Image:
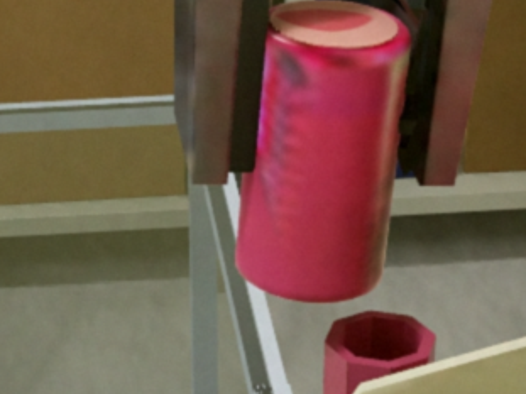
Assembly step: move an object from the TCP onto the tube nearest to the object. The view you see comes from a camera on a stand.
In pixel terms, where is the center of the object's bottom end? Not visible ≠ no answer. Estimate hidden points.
(308, 268)
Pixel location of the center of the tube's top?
(379, 338)
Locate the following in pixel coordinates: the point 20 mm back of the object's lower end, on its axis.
(324, 109)
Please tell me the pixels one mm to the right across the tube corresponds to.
8.7
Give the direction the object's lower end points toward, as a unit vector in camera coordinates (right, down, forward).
[-0.05, 0.89, 0.44]
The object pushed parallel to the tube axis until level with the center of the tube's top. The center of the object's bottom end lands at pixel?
(307, 326)
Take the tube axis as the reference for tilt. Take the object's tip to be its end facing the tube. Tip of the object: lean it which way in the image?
Right
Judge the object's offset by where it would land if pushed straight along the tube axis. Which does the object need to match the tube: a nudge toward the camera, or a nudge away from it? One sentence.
It needs a nudge toward the camera.
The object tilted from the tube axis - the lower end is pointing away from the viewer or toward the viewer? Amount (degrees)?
1 degree toward
